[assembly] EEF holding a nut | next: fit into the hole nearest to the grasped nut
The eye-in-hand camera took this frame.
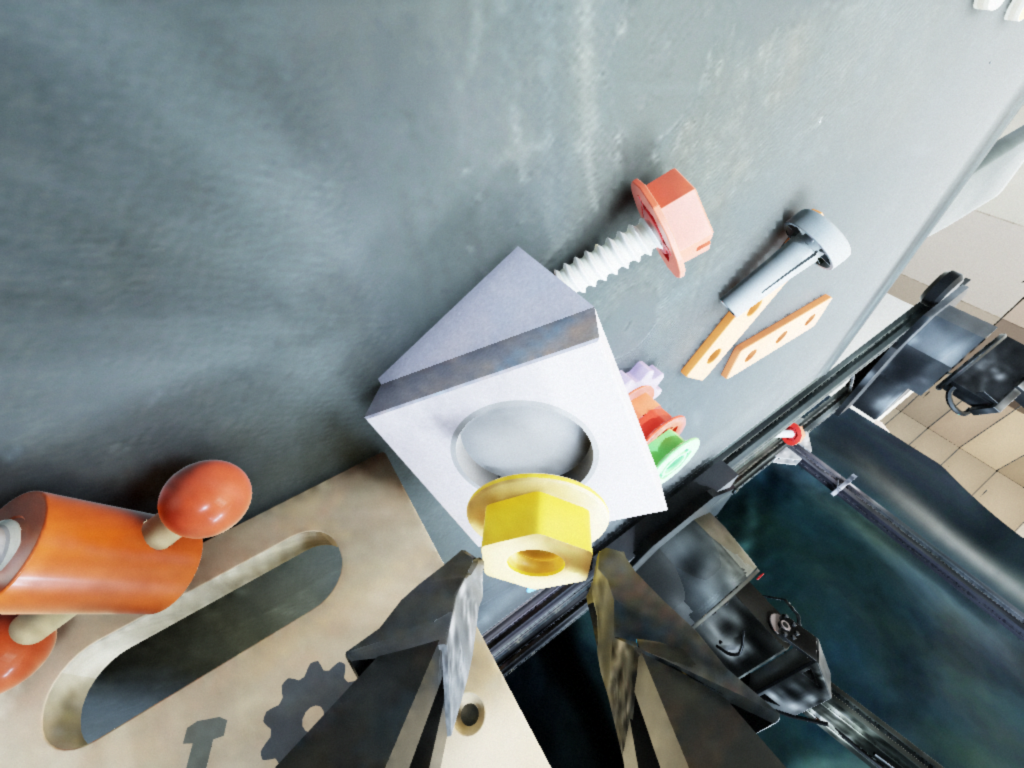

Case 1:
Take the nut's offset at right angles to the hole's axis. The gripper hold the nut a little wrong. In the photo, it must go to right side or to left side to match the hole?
Left side
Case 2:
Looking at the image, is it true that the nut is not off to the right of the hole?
No
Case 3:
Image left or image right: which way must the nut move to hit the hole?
Image left
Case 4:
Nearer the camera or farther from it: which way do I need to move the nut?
Farther from it.
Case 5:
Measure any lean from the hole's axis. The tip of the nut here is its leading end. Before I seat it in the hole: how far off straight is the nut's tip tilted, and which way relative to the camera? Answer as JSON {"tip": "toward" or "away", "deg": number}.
{"tip": "toward", "deg": 4}
